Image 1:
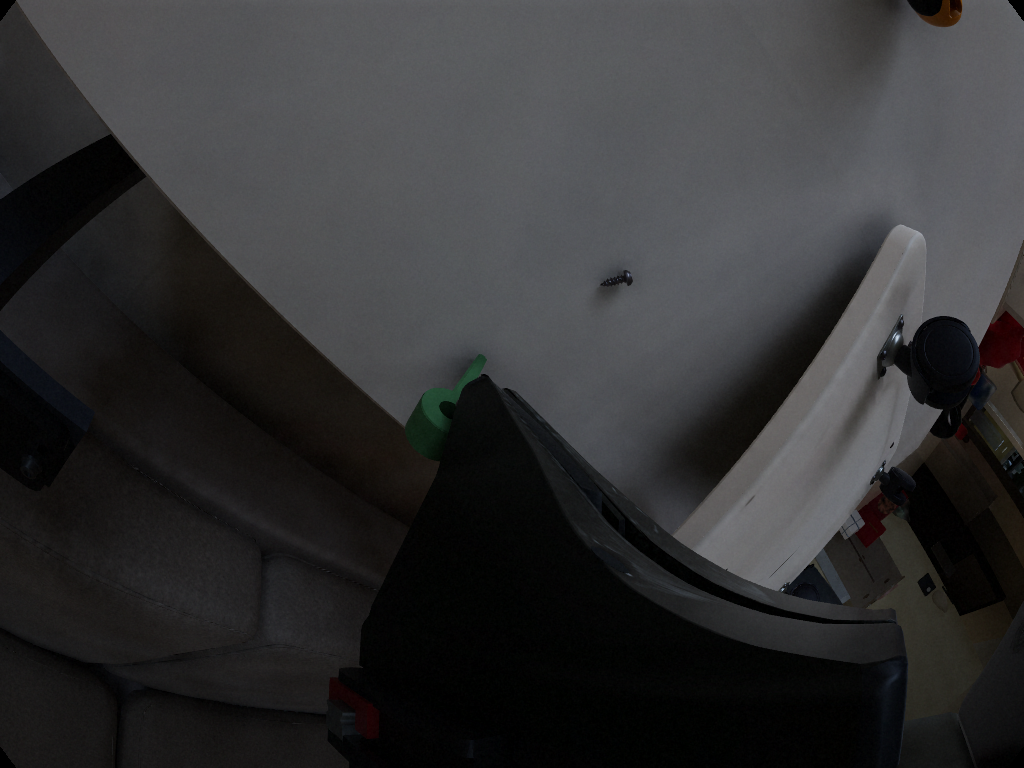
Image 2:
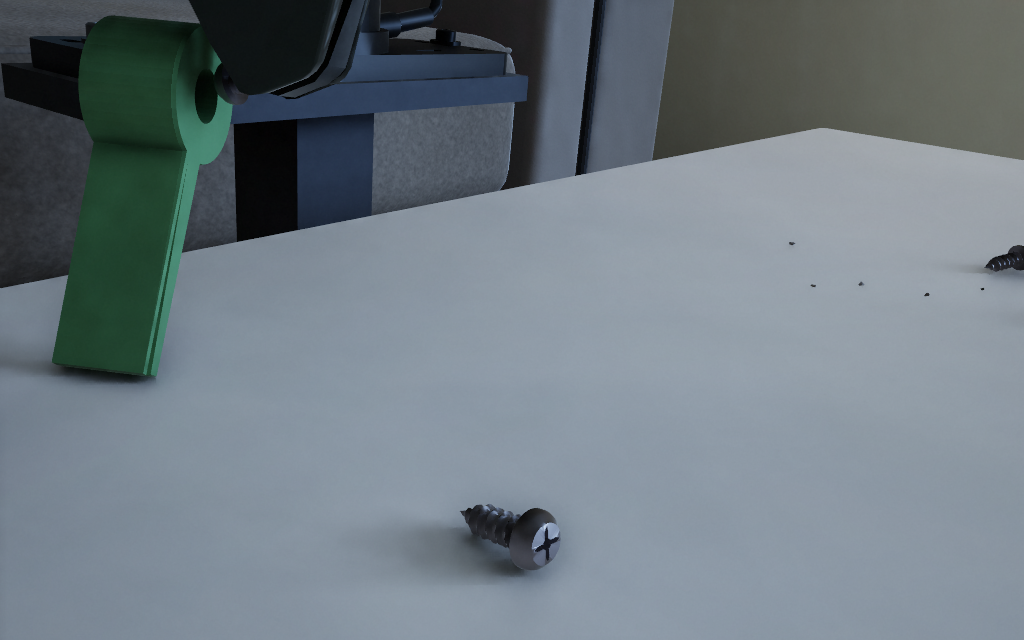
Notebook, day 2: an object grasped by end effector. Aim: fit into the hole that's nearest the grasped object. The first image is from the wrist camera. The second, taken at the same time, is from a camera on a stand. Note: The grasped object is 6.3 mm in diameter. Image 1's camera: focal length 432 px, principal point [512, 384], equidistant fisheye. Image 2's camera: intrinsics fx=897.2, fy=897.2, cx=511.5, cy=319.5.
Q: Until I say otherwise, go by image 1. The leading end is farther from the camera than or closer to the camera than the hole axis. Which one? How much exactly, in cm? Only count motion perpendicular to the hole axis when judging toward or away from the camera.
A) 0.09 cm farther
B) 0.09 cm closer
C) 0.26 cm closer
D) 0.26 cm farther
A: B
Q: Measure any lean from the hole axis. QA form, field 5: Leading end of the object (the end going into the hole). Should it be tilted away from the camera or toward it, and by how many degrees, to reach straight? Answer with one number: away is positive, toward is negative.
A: -6°
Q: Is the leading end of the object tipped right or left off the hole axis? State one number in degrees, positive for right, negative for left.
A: -18
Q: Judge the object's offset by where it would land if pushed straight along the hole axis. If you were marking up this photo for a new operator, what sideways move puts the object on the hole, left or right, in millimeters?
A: Left, 2.5 mm
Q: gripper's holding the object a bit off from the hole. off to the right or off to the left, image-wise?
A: to the right
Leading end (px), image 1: [460, 409]
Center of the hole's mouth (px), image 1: [450, 410]
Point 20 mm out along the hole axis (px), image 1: [480, 365]
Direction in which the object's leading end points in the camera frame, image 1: [-0.72, 0.44, 0.53]
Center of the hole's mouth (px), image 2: [206, 96]
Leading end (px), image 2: [222, 84]
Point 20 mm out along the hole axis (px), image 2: [339, 109]
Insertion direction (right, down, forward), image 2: [-0.99, -0.11, 0.07]
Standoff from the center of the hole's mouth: 0.32 cm
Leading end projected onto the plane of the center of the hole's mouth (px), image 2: [201, 82]
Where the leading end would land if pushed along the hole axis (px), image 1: [456, 416]
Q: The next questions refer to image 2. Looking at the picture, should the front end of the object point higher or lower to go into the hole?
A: higher
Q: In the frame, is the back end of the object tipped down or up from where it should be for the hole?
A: up
